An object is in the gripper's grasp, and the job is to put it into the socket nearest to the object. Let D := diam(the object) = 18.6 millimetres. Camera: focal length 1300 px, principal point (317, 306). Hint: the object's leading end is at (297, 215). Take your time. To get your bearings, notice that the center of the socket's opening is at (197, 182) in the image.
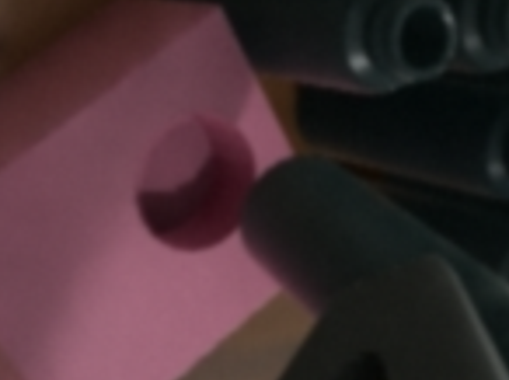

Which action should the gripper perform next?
Swing the object's rear end 11 degrees up in the image and 8 degrees away from the camera, pivoting on its leading end. Then guide it straight in.

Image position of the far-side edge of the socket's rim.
(252, 200)

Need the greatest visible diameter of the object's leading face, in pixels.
129 px

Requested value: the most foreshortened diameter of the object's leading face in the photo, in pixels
111 px

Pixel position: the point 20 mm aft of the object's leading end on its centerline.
(356, 264)

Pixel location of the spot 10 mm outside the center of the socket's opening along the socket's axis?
(230, 193)

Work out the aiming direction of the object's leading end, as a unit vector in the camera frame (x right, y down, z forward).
[-0.40, -0.38, 0.83]

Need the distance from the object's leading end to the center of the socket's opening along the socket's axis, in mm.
28.4 mm

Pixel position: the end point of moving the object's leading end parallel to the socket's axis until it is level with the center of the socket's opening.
(197, 183)

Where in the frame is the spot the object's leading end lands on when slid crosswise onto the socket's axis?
(298, 214)

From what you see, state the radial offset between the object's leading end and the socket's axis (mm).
0.1 mm
